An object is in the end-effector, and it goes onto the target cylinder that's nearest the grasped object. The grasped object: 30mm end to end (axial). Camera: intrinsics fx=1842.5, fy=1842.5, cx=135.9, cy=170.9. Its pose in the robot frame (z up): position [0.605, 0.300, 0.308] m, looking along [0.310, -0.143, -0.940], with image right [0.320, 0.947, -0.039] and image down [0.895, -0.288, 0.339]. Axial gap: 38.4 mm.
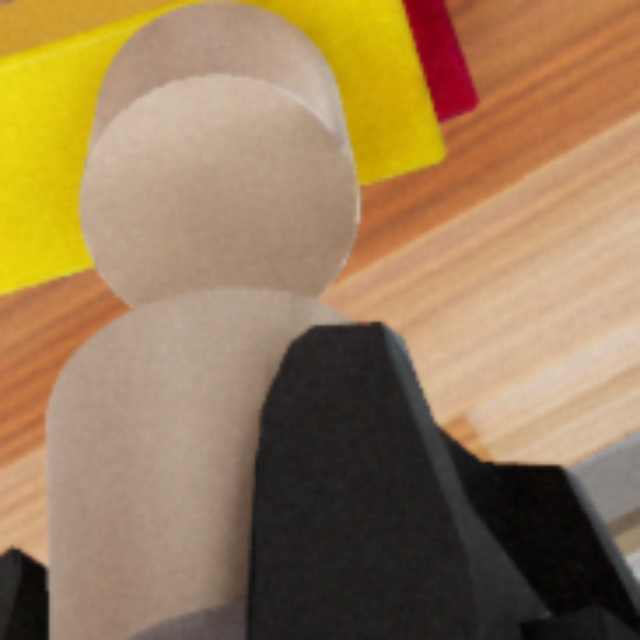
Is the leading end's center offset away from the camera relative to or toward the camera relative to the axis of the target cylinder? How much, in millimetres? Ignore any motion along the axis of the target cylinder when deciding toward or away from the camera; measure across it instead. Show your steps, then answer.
Leading end at (222, 412), target cylinder at (219, 210)
Gap along the axis ≈ 38.4 mm
Pushed straight on, it lands at (220, 238)
Its miss has a component of 28.5 px away from the camera
Scale that way ≈ 9.14 px/mm
Offset = 28.5 / 9.14 = 3.1 mm
So: Away, 3.1 mm

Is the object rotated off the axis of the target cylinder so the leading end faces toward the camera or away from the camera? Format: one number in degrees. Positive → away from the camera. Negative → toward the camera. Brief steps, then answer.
If it were straight, the object would be seen about 27° from end-on
It's seen about 46° from end-on
Its rear end leans 46 - 27 = 19° away from the camera, so its leading end points toward the camera
So: -19

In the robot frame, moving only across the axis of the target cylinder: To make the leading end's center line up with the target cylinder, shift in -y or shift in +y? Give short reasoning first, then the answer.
Move right ≈ -0.1 mm, along [0.30, 0.96, 0.00]
Move away from the camera ≈ -3.1 mm, along [0.96, -0.30, 0.00]
y: -0.1 × 0.96 + -3.1 × -0.3 = 0.8 mm
So: +y

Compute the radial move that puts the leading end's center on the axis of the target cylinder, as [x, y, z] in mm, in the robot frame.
[-3.0, 0.8, 0.0]

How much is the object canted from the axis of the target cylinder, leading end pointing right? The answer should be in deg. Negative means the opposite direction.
-5

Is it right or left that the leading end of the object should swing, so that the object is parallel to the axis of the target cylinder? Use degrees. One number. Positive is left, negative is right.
-5

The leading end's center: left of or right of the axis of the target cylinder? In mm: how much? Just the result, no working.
Right, 0.1 mm

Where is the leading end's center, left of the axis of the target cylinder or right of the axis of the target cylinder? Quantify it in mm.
Right, 0.1 mm

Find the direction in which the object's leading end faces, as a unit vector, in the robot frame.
[-0.33, 0.02, -0.94]

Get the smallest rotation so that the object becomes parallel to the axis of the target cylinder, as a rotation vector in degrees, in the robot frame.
[-1, -19, 0]

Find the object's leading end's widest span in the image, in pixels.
353 px

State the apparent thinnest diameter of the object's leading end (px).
245 px

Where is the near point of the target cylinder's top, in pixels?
(217, 73)

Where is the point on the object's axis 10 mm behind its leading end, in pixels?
(233, 505)

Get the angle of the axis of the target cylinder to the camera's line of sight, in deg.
21°

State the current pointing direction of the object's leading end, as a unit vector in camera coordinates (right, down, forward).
[-0.05, -0.62, 0.78]
